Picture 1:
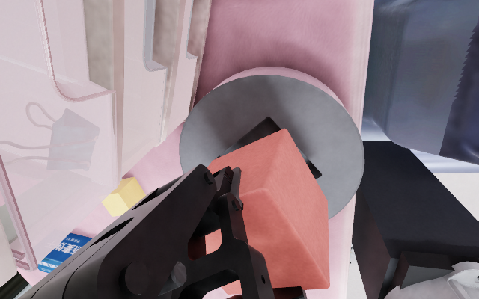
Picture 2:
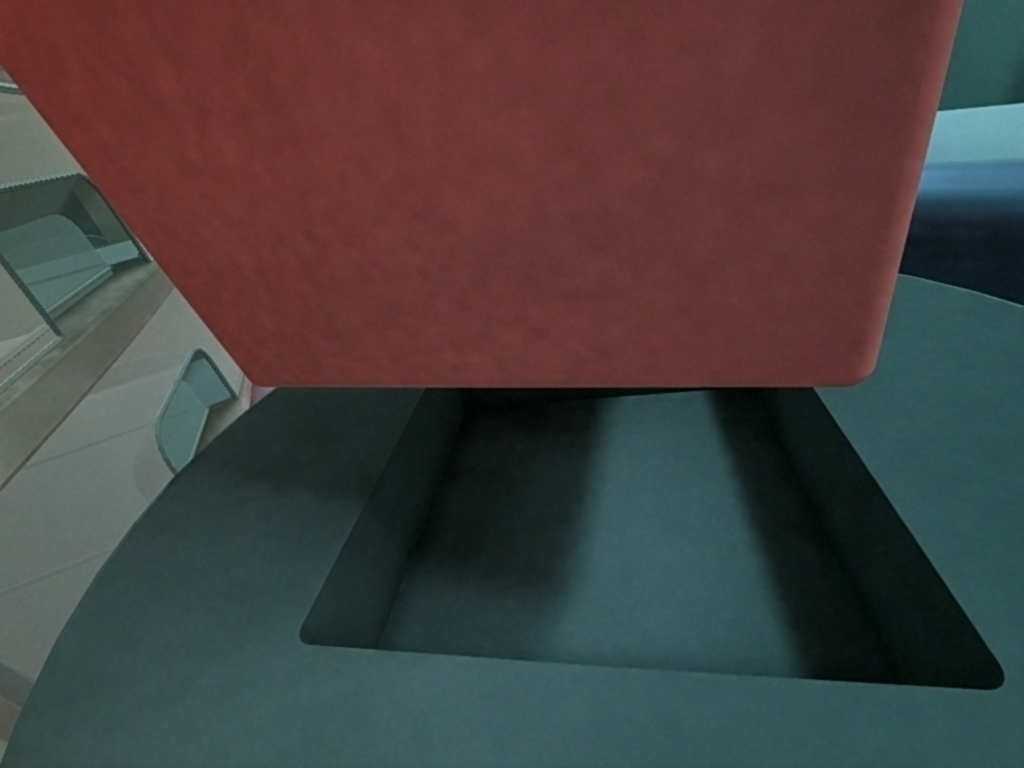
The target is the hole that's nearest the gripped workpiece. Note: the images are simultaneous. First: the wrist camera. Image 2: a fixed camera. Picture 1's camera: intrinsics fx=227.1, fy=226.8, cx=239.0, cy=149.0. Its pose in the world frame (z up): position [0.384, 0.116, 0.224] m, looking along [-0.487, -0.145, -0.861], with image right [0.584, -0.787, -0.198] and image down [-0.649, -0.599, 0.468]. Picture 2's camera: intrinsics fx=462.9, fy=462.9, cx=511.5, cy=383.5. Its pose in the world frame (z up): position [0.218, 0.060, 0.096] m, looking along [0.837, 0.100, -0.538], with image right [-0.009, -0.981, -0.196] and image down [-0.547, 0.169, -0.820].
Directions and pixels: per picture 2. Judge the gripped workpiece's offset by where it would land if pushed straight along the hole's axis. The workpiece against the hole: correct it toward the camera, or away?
toward the camera

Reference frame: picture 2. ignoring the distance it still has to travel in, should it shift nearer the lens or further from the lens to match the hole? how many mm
nearer the lens, 10.6 mm

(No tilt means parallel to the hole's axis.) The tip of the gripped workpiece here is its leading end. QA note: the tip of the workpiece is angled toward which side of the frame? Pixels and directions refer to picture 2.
Right

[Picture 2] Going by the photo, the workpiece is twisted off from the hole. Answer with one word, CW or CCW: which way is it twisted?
CW

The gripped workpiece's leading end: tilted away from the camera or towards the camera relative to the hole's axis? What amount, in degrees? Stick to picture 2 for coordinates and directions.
away, 4 deg

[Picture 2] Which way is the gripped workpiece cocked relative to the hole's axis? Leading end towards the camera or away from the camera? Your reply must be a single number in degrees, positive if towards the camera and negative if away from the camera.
-4
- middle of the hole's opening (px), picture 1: (264, 168)
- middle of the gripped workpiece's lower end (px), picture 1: (267, 179)
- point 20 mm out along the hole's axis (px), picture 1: (261, 181)
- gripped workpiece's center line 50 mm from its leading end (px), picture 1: (251, 225)
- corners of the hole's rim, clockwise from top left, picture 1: (210, 162), (268, 115), (323, 175), (260, 210)
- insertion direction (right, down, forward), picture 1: [0.20, -0.47, 0.86]
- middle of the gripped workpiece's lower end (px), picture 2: (552, 247)
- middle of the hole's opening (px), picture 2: (591, 434)
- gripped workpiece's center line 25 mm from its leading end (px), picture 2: (509, 63)
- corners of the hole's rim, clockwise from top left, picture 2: (446, 346), (762, 312), (1017, 691), (289, 650)
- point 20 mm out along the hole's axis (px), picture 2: (578, 332)
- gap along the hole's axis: 30.1 mm
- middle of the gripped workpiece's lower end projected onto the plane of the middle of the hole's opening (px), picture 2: (575, 400)
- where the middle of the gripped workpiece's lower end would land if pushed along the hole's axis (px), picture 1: (270, 160)
